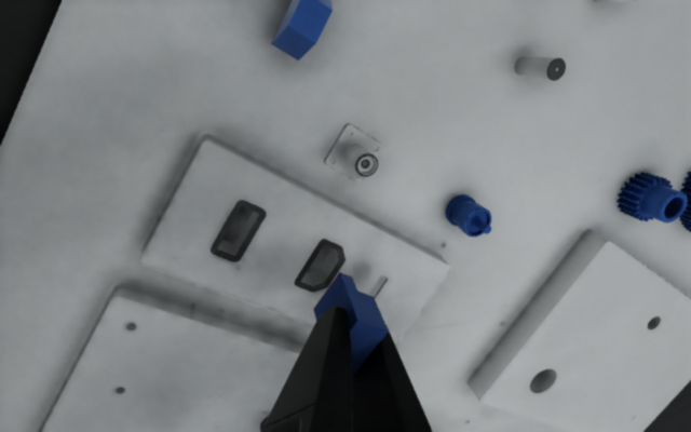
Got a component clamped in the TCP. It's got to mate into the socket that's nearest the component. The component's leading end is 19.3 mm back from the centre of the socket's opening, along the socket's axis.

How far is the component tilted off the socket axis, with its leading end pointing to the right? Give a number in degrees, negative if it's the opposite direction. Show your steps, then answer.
Leading end at (335, 294)
20 mm back along its center line: (348, 333)
If it were straight, that would be at (351, 328)
The difference has a component of 4.1 px to the left
At about 3.15 px/mm, that's 4.1 / 3.15 = 1.3 mm
Its rear end leans asin(1.3 / 20) = 4° that way, so its leading end points to the right
So: 4
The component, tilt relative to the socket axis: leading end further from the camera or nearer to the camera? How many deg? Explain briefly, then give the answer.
If it were straight, the component would be seen about 37° from end-on
It's seen about 41° from end-on
Its rear end leans 41 - 37 = 4° further from the camera, so its leading end points nearer to the camera
So: nearer, 4 degrees
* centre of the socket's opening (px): (322, 267)
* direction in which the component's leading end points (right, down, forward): [-0.24, -0.48, 0.85]
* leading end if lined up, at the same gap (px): (334, 294)
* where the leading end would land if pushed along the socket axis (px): (323, 267)
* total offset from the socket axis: 0.4 mm
